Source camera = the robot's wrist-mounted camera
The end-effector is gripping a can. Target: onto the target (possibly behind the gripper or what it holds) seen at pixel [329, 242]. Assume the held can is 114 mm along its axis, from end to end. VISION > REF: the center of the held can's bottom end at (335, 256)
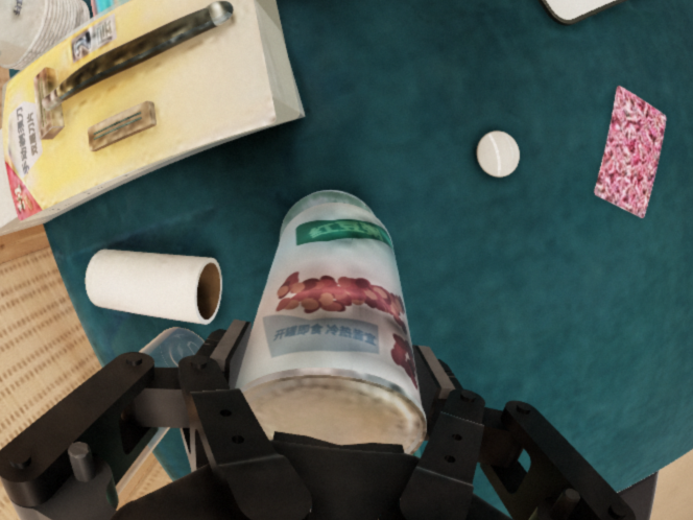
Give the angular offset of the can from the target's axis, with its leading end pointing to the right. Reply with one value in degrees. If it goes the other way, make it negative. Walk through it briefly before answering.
Leading end at (335, 256)
50 mm back along its center line: (333, 313)
If it were straight, that would be at (324, 285)
The difference has a component of 8.5 px to the right
At about 2.26 px/mm, that's 8.5 / 2.26 = 3.8 mm
Its rear end leans asin(3.8 / 50) = 4° that way, so its leading end points to the left
So: -4
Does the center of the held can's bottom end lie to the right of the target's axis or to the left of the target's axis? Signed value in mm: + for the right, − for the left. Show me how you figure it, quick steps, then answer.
Leading end at (335, 256), target at (329, 242)
Gap along the axis ≈ 29.5 mm
Pushed straight on, it lands at (340, 244)
Its miss has a component of 10.9 px to the right
Scale that way ≈ 1.56 px/mm
Offset = 10.9 / 1.56 = 7.0 mm
So: 7.0
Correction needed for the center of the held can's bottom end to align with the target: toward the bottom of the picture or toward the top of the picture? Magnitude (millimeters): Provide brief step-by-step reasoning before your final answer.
Leading end at (335, 256), target at (329, 242)
Gap along the axis ≈ 29.5 mm
Pushed straight on, it lands at (340, 244)
Its miss has a component of 1.4 px toward the bottom of the picture
Scale that way ≈ 1.53 px/mm
Offset = 1.4 / 1.53 = 0.9 mm
So: up, 0.9 mm
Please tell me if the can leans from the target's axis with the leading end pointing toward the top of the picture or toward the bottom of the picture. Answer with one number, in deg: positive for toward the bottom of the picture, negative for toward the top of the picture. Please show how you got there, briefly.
Leading end at (335, 256)
50 mm back along its center line: (333, 313)
If it were straight, that would be at (324, 285)
The difference has a component of 29.7 px toward the bottom of the picture
At about 2.11 px/mm, that's 29.7 / 2.11 = 14.1 mm
Its rear end leans asin(14.1 / 50) = 16° that way, so its leading end points toward the top of the picture
So: -16
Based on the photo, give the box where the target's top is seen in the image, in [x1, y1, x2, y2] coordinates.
[278, 190, 381, 291]
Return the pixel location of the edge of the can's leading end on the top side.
(335, 202)
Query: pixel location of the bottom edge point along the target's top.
(329, 292)
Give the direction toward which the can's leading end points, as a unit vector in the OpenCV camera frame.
[0.04, -0.54, 0.84]
